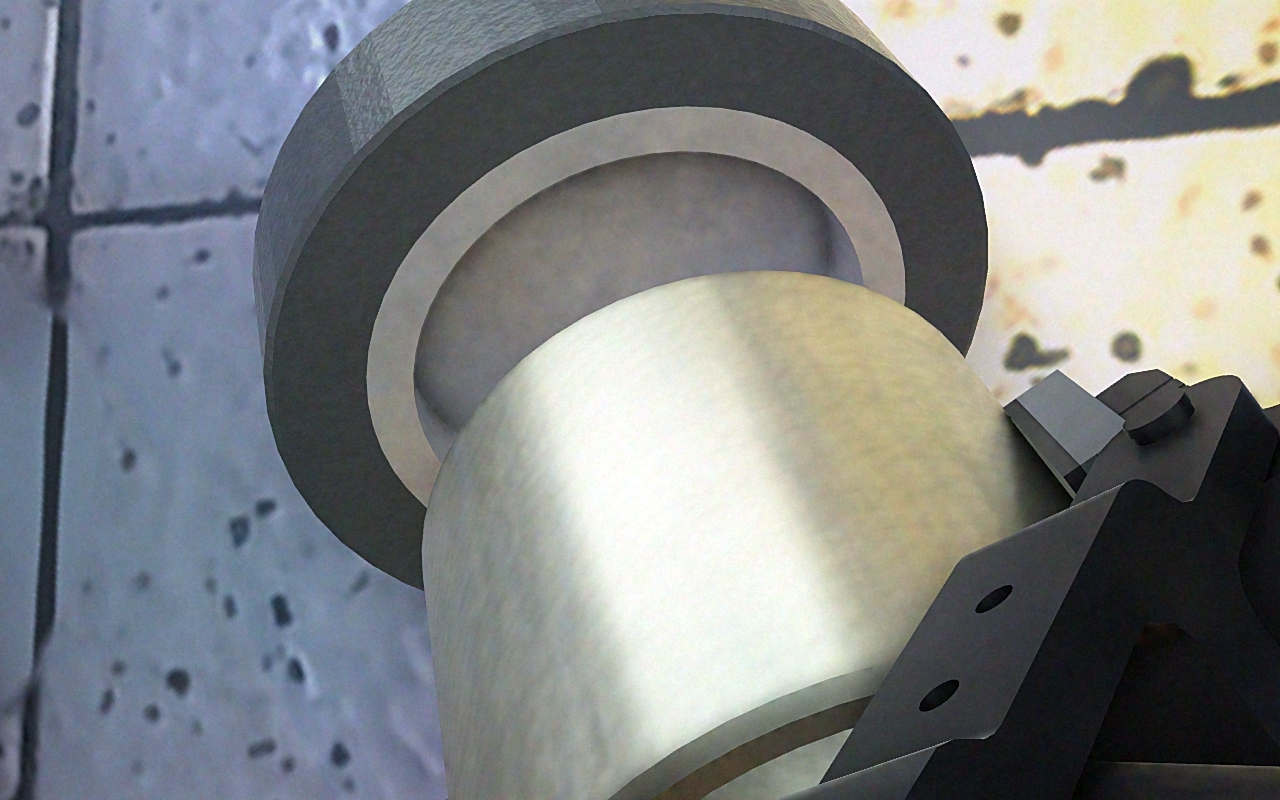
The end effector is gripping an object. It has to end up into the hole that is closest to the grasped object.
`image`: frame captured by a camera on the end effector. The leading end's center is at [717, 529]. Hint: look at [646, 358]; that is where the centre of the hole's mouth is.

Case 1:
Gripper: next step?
Swing the object's rear end 8.0° away from the viewer, pivoting on its leading end. Move the object 0.7 mm to the right and 13.4 mm away from the viewer. Then guide it straight in.

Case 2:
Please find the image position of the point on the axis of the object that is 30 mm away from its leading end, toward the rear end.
[791, 710]

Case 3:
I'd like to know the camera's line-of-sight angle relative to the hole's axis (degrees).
40.9°

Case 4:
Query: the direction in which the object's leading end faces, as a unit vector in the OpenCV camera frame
[-0.20, -0.53, 0.83]

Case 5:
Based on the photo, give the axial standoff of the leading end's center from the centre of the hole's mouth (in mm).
48.5 mm

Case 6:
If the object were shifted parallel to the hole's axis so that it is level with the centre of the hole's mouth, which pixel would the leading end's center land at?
[613, 296]
